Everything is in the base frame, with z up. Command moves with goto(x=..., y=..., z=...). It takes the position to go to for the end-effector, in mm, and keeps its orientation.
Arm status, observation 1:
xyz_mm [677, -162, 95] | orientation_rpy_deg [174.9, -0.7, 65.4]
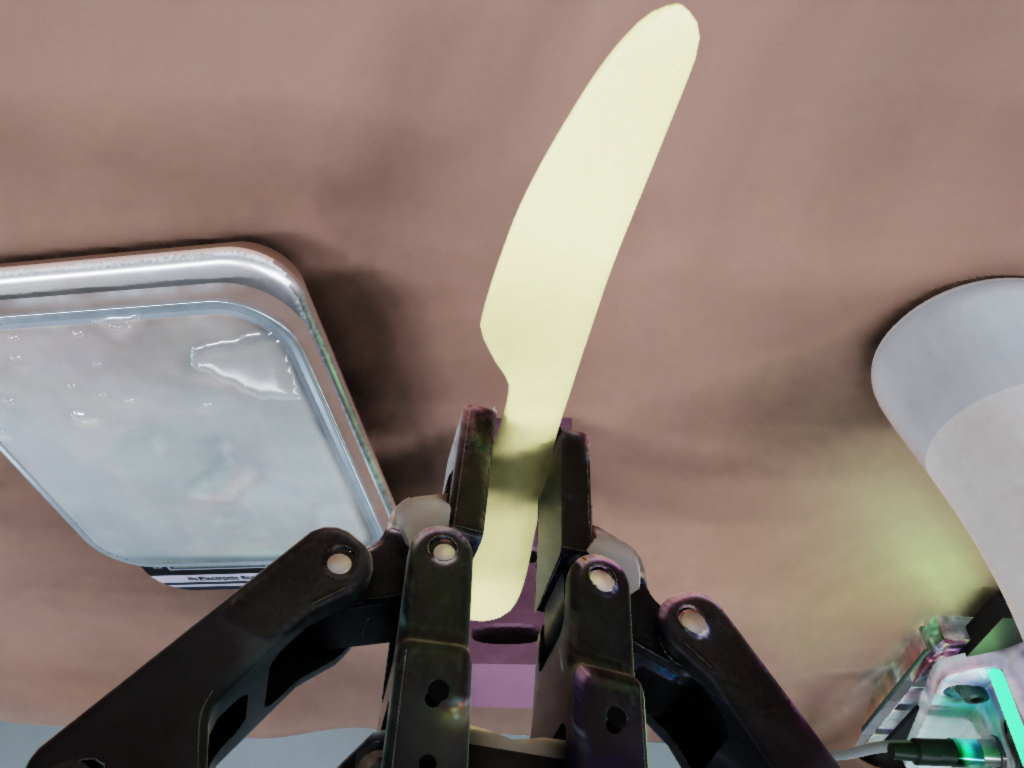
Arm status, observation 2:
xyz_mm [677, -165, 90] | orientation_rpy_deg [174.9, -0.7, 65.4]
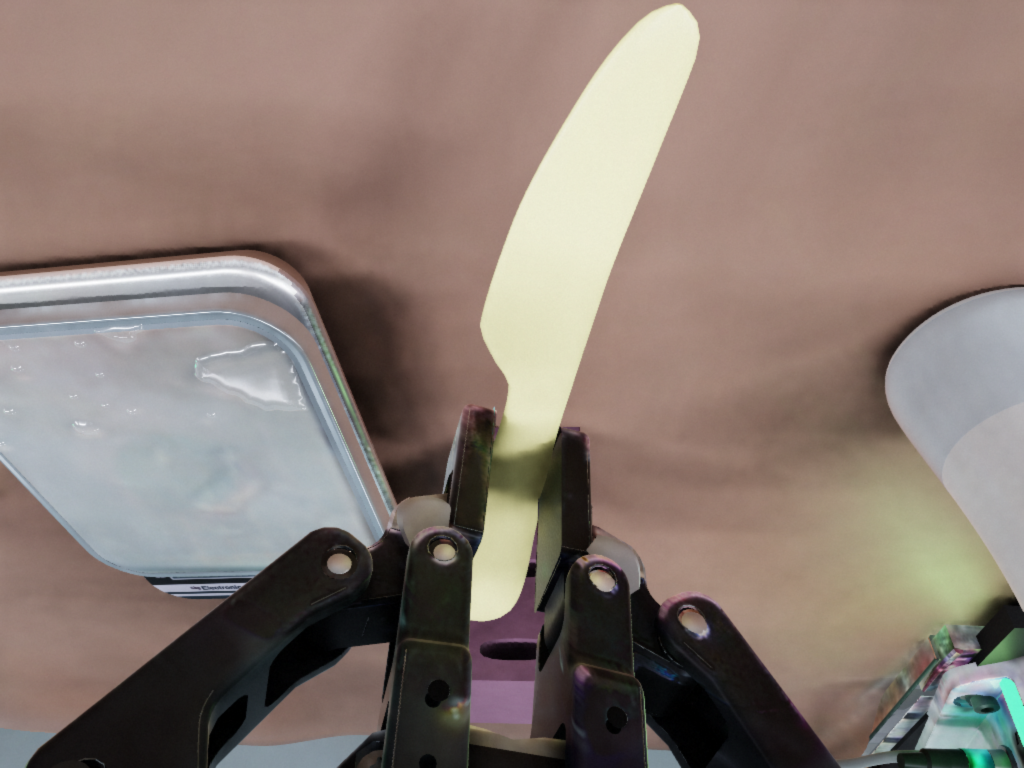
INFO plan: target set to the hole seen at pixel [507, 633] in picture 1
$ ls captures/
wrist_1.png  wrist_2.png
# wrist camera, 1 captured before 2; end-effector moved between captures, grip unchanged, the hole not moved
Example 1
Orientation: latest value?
[174.9, -0.7, 65.4]

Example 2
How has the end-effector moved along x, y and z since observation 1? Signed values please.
[0, -3, -5]

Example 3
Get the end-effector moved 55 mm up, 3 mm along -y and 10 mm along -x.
goto(x=667, y=-168, z=145)
